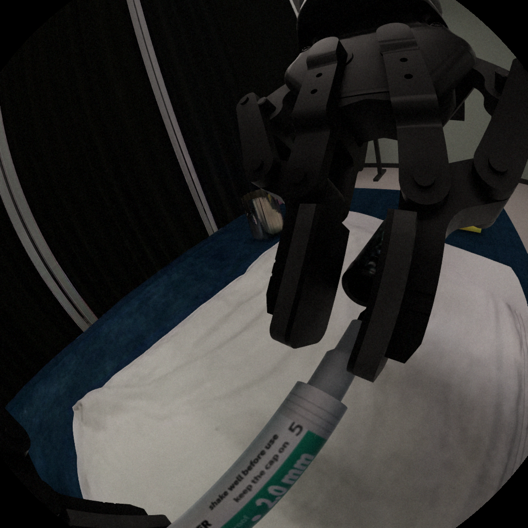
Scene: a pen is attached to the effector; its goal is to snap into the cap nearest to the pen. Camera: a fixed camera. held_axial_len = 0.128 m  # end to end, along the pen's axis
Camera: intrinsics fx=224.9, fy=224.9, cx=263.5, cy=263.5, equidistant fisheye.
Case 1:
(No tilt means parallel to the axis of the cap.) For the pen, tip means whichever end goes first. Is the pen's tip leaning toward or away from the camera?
It's leaning toward the camera.
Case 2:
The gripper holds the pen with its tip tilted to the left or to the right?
The tip is tilted to the left.
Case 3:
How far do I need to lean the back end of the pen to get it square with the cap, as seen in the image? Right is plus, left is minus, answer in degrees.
-3°
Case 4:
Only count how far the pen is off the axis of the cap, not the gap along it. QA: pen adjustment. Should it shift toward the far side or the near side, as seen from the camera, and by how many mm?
Near side, 7 mm
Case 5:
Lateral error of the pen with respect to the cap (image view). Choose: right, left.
Right
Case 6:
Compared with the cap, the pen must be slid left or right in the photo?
Left
